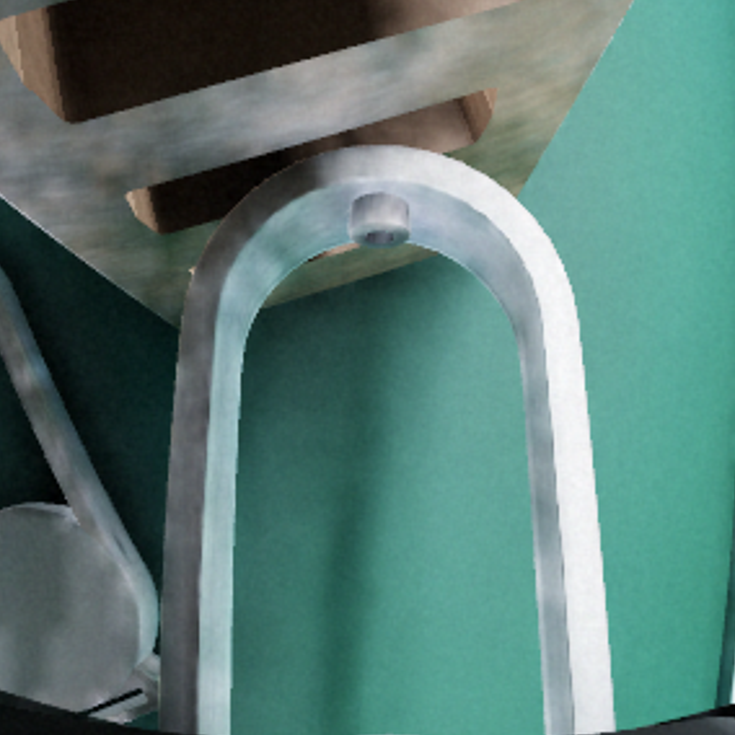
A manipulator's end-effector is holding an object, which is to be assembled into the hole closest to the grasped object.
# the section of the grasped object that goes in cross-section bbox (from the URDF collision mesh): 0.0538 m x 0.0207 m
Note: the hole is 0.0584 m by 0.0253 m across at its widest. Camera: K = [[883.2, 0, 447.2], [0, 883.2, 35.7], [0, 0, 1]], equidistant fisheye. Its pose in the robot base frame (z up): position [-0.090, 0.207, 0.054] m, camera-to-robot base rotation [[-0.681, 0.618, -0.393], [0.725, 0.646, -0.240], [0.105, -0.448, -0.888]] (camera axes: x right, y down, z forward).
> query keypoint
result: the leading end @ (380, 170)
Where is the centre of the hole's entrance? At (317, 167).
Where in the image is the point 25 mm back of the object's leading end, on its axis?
(380, 324)
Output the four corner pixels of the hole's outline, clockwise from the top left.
(117, 195), (505, 83), (482, 141), (155, 237)
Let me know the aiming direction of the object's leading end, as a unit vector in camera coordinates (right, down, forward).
[-0.04, -0.79, 0.62]
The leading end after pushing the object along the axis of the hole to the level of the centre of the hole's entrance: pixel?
(372, 149)
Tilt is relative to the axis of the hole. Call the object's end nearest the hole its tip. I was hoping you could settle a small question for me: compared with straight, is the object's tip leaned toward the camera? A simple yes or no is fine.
No
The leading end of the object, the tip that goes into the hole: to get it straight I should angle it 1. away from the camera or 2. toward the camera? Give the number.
2
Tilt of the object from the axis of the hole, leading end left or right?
right
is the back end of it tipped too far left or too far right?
left
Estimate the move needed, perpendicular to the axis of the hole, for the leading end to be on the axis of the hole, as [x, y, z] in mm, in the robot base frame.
[8.0, -4.1, -1.0]
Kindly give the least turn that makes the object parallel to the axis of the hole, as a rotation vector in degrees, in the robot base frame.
[-10, 5, 19]
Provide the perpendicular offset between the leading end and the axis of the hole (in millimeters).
9.0
